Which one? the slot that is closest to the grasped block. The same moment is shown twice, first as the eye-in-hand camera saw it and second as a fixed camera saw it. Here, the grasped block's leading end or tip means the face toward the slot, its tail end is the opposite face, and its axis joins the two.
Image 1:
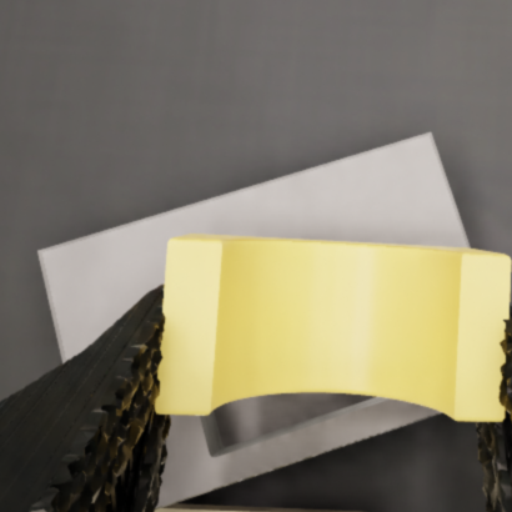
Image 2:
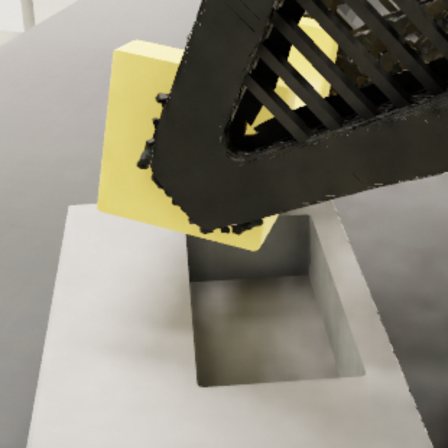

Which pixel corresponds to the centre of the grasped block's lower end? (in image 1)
(328, 311)
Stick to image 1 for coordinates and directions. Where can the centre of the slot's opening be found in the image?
(319, 352)
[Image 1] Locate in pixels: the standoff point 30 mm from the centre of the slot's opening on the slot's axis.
(311, 356)
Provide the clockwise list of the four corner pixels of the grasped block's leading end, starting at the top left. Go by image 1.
(186, 233), (471, 247), (464, 387), (175, 379)
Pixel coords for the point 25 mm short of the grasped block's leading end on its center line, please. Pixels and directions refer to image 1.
(338, 329)
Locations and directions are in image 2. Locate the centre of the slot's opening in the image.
(262, 287)
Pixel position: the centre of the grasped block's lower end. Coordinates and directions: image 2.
(222, 174)
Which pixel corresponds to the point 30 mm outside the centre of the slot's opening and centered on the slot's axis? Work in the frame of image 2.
(262, 151)
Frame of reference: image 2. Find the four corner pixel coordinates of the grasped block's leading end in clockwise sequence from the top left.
(94, 210), (196, 118), (318, 147), (259, 252)
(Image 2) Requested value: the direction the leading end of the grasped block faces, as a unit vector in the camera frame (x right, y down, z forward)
[-0.15, 0.92, 0.36]
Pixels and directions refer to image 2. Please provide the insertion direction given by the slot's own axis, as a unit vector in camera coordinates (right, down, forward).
[0.01, 0.90, 0.43]
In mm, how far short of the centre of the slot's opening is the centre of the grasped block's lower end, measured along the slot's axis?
23.2 mm
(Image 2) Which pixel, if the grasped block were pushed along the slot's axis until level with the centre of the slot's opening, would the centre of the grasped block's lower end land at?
(224, 275)
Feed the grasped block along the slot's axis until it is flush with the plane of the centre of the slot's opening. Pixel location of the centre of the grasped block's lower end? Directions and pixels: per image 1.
(331, 314)
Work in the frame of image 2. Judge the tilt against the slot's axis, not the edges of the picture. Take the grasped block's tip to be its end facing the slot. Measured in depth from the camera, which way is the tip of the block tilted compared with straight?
Toward the camera
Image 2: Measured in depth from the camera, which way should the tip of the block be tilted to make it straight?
Away from the camera
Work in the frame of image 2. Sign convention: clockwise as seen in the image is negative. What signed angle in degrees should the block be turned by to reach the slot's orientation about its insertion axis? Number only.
20
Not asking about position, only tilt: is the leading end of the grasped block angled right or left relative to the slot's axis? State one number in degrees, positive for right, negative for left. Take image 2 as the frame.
-10
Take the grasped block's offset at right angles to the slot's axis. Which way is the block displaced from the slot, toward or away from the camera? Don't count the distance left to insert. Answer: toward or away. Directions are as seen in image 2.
away
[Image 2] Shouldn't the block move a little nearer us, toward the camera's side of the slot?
Yes
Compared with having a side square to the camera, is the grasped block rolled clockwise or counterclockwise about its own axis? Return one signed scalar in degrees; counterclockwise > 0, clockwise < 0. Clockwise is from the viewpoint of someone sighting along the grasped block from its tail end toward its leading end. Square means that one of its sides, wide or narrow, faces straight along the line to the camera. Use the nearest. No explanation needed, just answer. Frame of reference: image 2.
-12
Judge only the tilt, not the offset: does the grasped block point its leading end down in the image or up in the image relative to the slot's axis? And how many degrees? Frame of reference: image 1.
Up, 8°
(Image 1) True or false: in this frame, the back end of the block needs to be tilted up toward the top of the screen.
True
